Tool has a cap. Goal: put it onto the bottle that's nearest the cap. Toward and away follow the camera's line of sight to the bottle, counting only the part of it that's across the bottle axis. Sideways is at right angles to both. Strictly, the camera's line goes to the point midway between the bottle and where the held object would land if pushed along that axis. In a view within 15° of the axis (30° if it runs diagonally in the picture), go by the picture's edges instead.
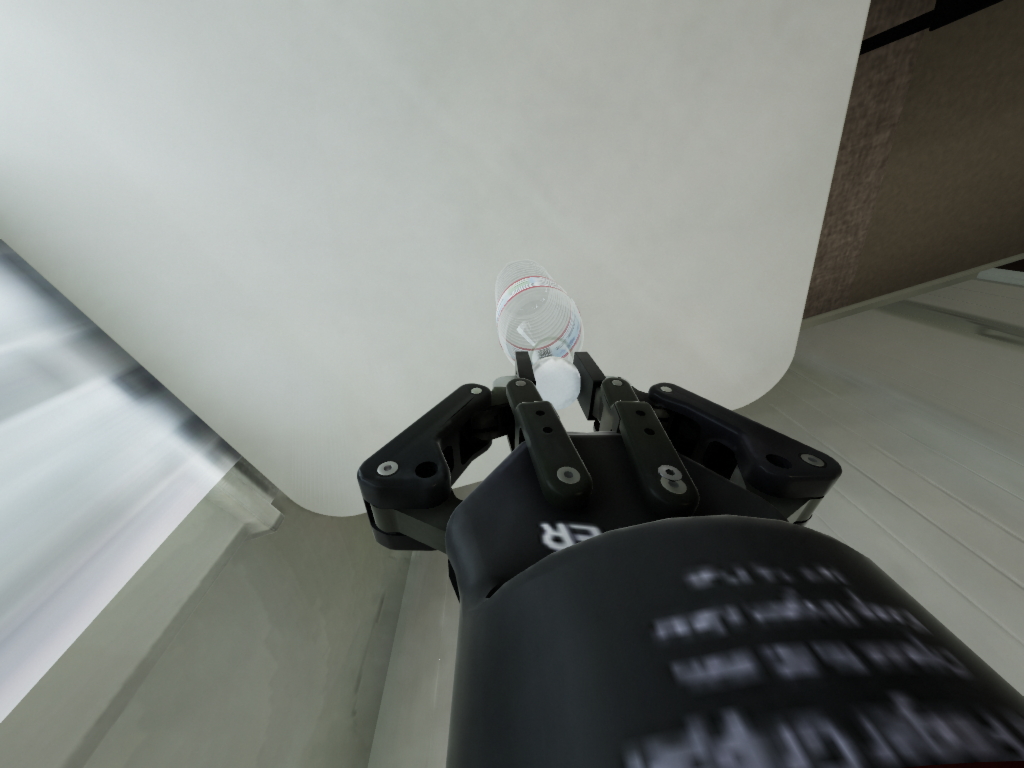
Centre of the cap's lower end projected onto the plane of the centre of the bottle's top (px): (546, 367)
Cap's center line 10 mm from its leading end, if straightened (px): (555, 392)
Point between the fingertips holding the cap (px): (549, 366)
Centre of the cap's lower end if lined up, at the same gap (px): (560, 379)
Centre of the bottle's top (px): (554, 365)
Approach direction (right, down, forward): [-0.07, -0.52, 0.85]
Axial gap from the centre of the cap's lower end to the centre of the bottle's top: 17.0 mm
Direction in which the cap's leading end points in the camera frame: [-0.06, -0.08, 0.99]
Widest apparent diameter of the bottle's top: 38 px
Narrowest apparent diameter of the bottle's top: 32 px
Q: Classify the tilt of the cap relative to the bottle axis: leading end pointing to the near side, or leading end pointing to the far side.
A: Far side
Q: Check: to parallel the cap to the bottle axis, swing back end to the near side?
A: No
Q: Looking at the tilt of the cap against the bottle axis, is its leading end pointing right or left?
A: Left
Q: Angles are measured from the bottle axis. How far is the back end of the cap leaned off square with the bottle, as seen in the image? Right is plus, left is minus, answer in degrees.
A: 9°
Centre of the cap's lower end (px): (551, 382)
